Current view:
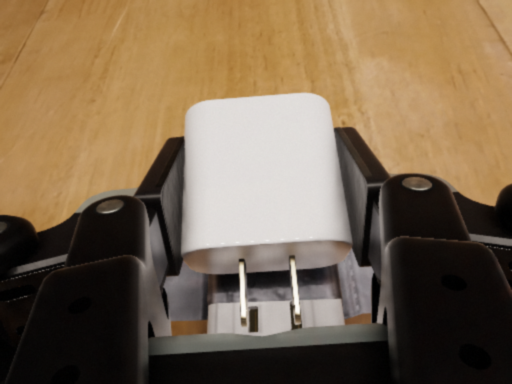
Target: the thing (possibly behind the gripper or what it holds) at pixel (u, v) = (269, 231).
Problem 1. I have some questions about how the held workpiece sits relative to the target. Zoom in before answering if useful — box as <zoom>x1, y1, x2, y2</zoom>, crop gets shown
<zoom>160, 74, 470, 384</zoom>
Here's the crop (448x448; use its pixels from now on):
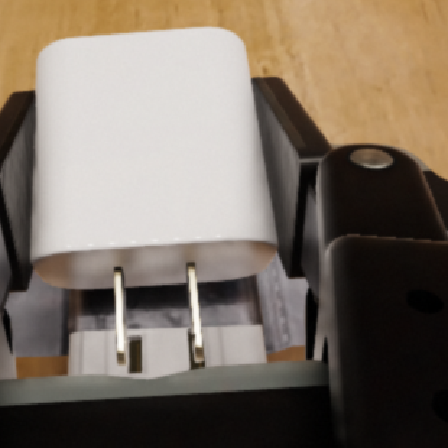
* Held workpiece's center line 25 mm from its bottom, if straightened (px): x=133, y=117
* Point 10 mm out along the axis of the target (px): x=152, y=206
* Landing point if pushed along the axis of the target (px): x=156, y=217
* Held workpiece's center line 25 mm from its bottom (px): x=145, y=135
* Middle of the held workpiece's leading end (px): x=150, y=190
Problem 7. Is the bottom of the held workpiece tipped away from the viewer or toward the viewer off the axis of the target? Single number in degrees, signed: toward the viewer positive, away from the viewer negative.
-10
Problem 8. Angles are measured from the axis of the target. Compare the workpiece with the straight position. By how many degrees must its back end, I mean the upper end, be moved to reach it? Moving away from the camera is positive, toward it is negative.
+10°
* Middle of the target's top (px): x=157, y=228
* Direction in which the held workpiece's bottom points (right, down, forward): [0.05, 0.42, 0.91]
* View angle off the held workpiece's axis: 23 deg
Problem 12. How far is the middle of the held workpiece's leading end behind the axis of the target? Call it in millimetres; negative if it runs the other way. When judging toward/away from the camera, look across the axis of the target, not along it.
3
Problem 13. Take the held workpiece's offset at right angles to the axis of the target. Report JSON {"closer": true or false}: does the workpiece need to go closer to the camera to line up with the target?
{"closer": true}
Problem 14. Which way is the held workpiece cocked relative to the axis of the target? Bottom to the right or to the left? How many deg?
Left, 3 deg
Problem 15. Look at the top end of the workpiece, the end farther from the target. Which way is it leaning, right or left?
Right
